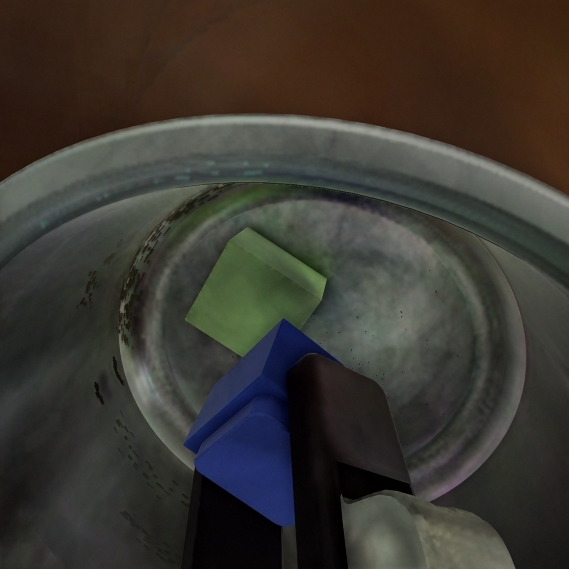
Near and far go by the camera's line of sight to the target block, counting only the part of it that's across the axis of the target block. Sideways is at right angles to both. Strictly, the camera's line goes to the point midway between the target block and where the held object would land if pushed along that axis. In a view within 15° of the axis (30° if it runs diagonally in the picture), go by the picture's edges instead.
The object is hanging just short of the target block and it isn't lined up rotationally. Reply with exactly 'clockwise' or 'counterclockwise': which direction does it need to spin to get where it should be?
counterclockwise
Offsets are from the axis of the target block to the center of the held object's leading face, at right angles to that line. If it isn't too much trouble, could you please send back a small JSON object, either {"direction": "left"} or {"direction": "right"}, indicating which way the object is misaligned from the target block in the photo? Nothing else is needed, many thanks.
{"direction": "right"}
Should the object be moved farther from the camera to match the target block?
No
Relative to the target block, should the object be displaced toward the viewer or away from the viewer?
Toward the viewer
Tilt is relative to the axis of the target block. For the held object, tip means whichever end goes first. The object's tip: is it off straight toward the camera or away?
Toward, by 8.2°.
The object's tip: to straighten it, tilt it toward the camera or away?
Away, by 8.2°.
